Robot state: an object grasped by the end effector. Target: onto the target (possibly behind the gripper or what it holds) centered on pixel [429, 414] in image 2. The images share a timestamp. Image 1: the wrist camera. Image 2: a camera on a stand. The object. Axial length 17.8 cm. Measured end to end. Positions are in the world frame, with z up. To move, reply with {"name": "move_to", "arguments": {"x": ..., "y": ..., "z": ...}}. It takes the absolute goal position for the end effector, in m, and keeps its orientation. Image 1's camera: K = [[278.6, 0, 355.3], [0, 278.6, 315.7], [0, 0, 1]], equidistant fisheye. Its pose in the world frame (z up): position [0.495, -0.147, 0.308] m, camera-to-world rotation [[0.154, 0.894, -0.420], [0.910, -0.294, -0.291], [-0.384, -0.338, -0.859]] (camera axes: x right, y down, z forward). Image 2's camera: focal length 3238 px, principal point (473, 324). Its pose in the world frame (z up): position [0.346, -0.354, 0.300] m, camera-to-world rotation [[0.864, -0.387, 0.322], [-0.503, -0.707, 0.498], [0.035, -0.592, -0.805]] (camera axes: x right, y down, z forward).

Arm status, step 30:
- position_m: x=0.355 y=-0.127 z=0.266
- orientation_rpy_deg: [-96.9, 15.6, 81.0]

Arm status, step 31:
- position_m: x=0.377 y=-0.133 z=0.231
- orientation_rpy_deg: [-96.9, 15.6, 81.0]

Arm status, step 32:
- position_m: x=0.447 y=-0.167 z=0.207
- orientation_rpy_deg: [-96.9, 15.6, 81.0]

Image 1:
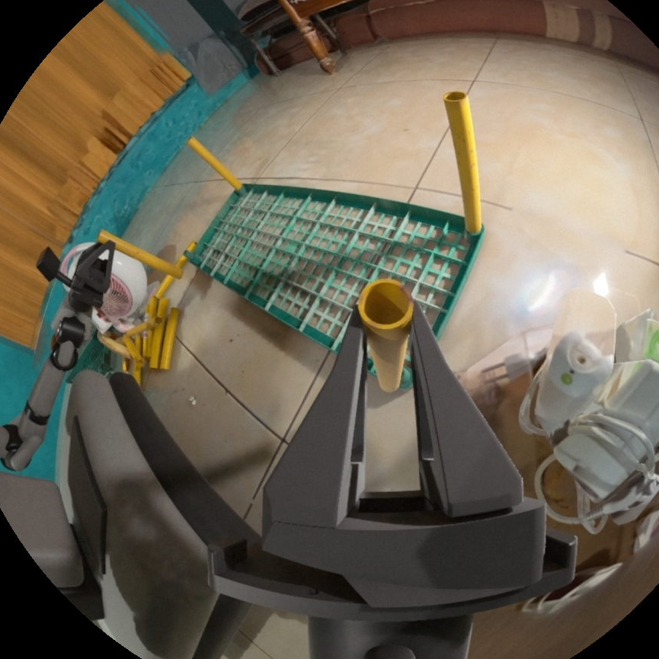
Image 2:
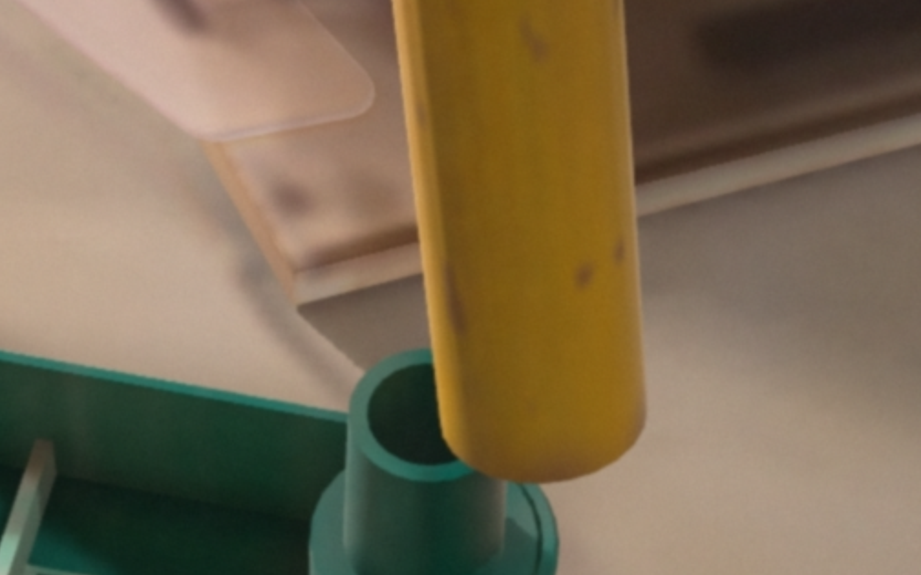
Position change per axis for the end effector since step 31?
x=0.070 y=-0.034 z=-0.024
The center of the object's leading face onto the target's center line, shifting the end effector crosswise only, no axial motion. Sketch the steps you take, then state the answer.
Now at x=0.447 y=-0.167 z=0.207
Move by x=-0.008 y=0.008 z=0.000
x: 0.447 - 0.008 = 0.439
y: -0.167 + 0.008 = -0.159
z: 0.207 + 0.000 = 0.207
Final answer: {"name": "move_to", "arguments": {"x": 0.439, "y": -0.159, "z": 0.207}}
